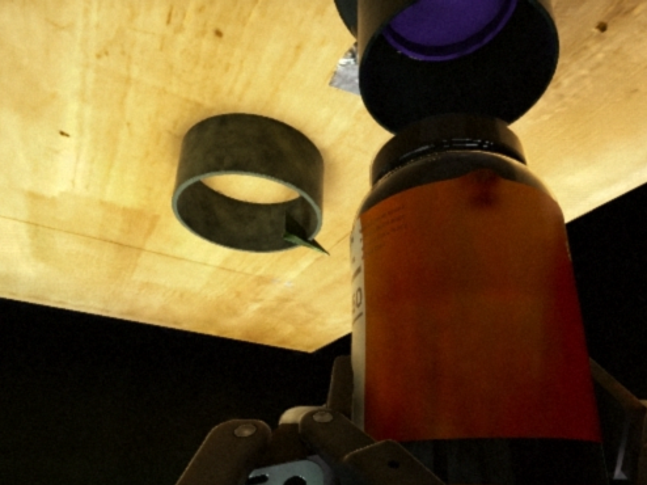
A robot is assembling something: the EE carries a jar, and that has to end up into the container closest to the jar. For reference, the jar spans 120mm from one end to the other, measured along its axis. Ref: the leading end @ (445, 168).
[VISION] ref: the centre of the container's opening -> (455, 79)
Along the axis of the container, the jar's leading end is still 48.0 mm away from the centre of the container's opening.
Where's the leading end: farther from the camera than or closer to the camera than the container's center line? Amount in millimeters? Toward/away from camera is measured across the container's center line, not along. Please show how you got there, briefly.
Leading end at (445, 168), container at (455, 79)
Gap along the axis ≈ 48.0 mm
Pushed straight in, it lands at (438, 70)
Its miss has a component of 12.2 px closer to the camera
Scale that way ≈ 1.98 px/mm
Offset = 12.2 / 1.98 = 6.2 mm
So: closer, 6.2 mm
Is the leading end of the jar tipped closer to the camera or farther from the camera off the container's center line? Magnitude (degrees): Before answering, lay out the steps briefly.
If it were straight, the jar would be seen about 53° from end-on
It's seen about 54° from end-on
Its rear end leans 54 - 53 = 1° farther from the camera, so its leading end points closer to the camera
So: closer, 1°
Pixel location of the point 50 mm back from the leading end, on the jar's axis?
(456, 295)
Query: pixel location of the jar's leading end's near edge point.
(439, 113)
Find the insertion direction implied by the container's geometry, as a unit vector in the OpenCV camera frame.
[0.00, -0.93, 0.36]
